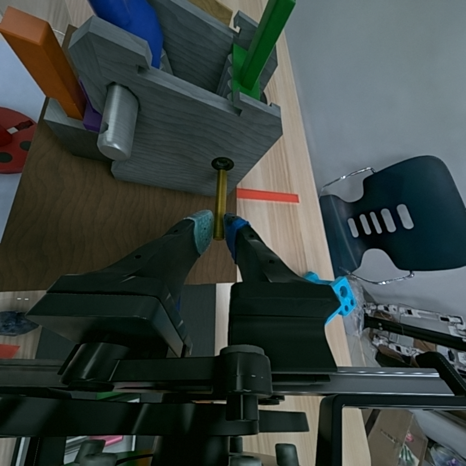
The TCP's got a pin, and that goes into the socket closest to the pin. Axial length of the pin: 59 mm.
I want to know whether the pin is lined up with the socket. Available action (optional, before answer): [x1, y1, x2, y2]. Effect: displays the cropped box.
[170, 120, 270, 220]
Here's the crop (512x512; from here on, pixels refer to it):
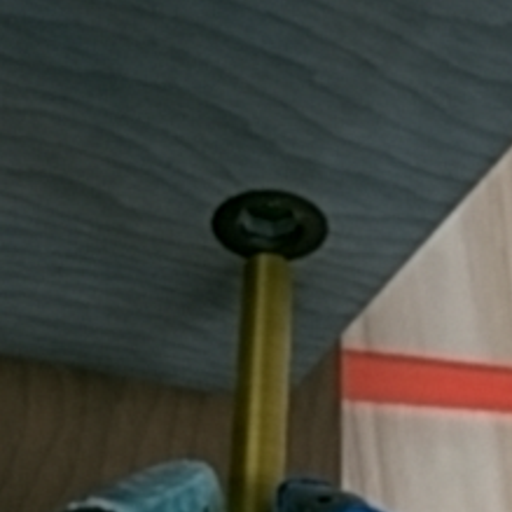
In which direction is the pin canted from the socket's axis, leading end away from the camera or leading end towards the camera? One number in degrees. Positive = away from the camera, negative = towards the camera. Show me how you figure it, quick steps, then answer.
Leading end at [267, 269]
30 mm back along its center line: [258, 426]
If it were straight, that would be at [260, 442]
The difference has a component of 12.7 px towards the camera
At about 2.5 px/mm, that's 12.7 / 2.5 = 5.1 mm
Its back end leans asin(5.1 / 30) = 10° that way, so its leading end points away from the camera
Answer: 10
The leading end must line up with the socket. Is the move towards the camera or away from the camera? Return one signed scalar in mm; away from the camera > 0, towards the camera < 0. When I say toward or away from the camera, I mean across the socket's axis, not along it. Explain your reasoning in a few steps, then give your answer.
Leading end at [267, 269], socket at [270, 227]
Gap along the axis ≈ 1.1 mm
Pushed straight in, it lands at [268, 263]
Its miss has a component of 35.7 px away from the camera
Scale that way ≈ 3.83 px/mm
Offset = 35.7 / 3.83 = 9.3 mm
Answer: -9.3
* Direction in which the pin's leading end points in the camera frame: [0.02, -0.93, 0.37]
